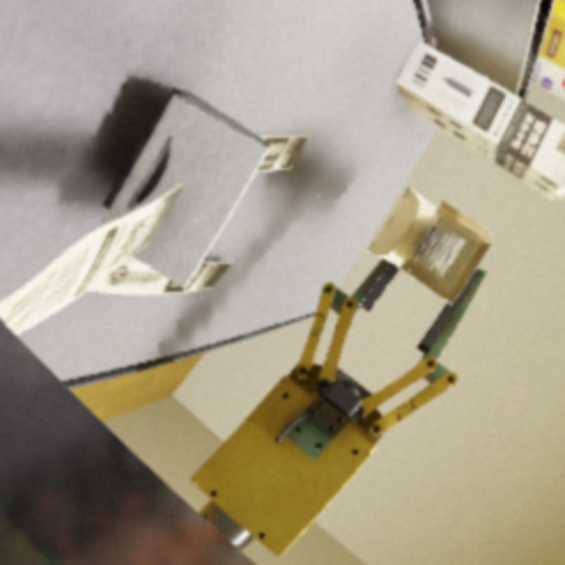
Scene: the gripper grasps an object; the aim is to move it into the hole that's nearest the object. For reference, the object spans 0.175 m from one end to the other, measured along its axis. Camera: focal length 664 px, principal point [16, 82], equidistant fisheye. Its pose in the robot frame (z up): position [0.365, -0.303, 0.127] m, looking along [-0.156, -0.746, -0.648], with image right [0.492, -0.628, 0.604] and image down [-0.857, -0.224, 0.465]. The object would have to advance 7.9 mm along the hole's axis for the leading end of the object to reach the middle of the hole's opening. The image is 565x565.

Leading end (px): [167, 214]
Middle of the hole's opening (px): [154, 176]
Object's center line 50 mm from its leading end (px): [121, 248]
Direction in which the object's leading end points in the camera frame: [0.47, -0.01, 0.88]
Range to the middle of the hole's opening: 24.3 cm
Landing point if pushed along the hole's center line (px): [171, 211]
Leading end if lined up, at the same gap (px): [150, 178]
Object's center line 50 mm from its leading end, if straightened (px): [139, 240]
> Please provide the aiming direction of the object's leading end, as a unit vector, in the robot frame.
[0.10, -0.95, -0.29]
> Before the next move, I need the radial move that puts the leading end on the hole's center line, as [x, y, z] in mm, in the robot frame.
[7.3, 4.3, -11.4]
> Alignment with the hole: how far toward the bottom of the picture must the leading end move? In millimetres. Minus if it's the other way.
-12.7
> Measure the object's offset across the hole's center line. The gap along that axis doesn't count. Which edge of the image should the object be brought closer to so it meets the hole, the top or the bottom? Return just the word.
top
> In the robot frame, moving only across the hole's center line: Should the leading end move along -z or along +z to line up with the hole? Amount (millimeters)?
-z, 11.4 mm
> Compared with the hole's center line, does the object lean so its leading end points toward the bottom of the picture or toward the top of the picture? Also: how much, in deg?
Up, 3°
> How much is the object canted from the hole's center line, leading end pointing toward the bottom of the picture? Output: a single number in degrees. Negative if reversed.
-3
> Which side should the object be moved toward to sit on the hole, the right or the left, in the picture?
left
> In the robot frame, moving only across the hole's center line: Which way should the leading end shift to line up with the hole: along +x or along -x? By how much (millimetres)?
+x, 7.3 mm
